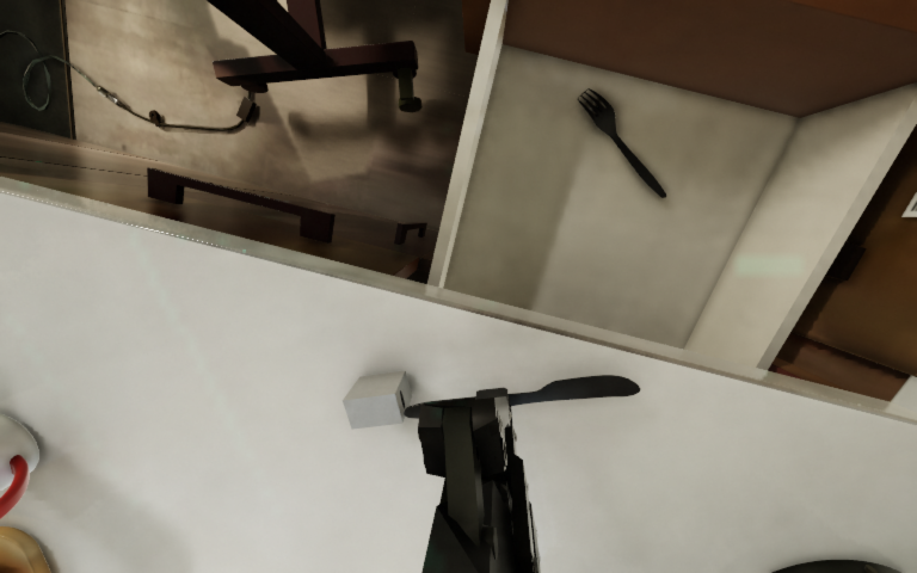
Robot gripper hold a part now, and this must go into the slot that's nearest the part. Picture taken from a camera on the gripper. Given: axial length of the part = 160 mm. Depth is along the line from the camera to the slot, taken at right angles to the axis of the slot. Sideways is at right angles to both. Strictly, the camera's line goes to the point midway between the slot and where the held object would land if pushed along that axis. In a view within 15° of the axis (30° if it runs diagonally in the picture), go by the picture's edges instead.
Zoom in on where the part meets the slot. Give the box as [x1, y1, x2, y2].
[330, 350, 450, 470]
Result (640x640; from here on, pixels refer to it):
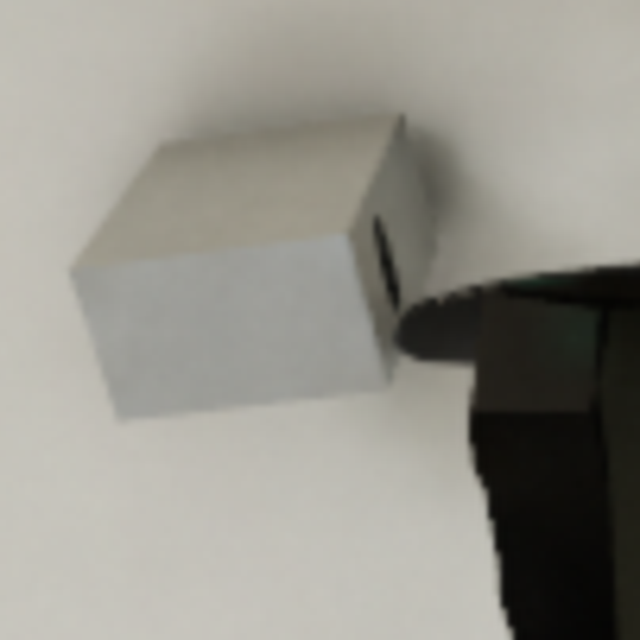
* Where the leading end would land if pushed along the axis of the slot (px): (377, 338)
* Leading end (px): (396, 336)
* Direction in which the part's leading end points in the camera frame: [-0.98, 0.17, 0.10]
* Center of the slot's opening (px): (387, 264)
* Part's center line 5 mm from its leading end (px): (432, 331)
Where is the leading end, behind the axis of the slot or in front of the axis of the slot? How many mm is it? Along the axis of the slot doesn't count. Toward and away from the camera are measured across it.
Hard to tell from this view: probably between 7.0 mm in front and 4.0 mm behind. I'd look again from closer, or from another side.
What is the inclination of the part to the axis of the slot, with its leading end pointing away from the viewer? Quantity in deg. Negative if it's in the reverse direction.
0
